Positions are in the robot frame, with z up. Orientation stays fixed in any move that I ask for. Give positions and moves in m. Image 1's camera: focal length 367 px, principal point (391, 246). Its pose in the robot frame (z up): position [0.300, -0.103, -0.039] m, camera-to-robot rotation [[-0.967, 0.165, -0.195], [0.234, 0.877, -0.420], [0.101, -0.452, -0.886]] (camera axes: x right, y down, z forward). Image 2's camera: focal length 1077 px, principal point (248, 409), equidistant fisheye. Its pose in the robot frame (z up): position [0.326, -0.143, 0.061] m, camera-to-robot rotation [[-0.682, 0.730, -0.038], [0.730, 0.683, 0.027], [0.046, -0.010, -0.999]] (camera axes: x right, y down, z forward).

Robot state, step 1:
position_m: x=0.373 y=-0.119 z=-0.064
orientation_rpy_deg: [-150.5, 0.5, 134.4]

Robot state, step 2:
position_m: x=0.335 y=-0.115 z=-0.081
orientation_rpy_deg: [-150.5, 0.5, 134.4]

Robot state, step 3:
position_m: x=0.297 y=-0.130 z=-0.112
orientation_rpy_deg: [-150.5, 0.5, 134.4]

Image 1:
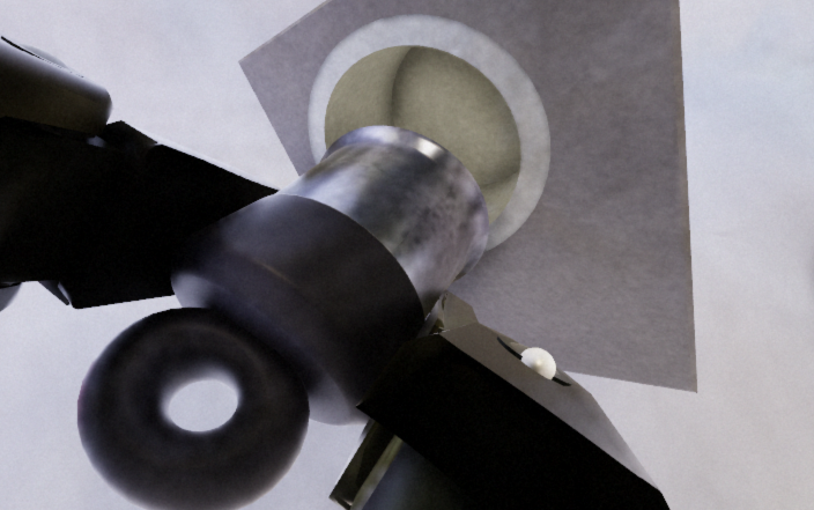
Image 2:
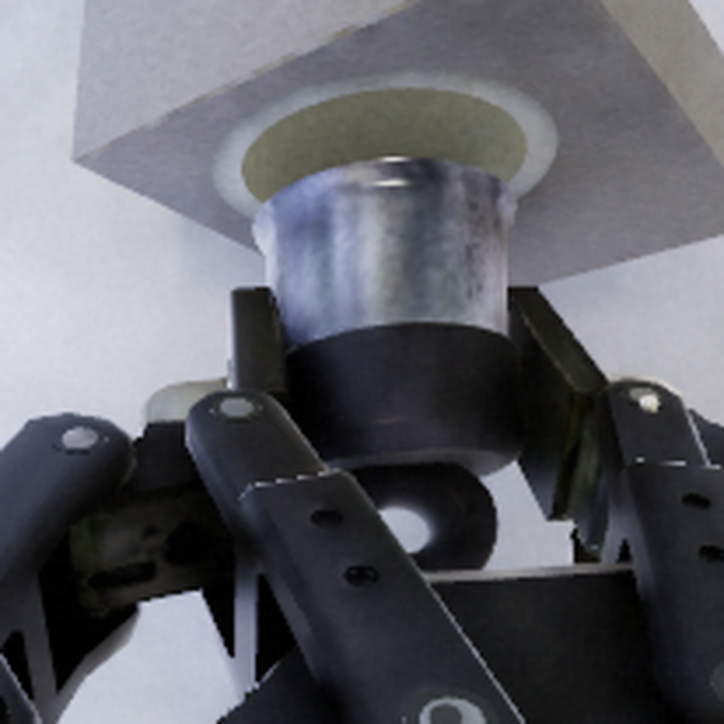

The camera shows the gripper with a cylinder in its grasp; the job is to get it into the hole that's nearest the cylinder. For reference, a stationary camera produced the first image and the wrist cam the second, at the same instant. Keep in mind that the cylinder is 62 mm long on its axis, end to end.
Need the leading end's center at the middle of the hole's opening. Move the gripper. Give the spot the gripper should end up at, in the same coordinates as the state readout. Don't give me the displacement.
x=0.294 y=-0.136 z=-0.101
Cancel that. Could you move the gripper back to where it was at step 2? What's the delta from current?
x=0.038 y=0.015 z=0.031
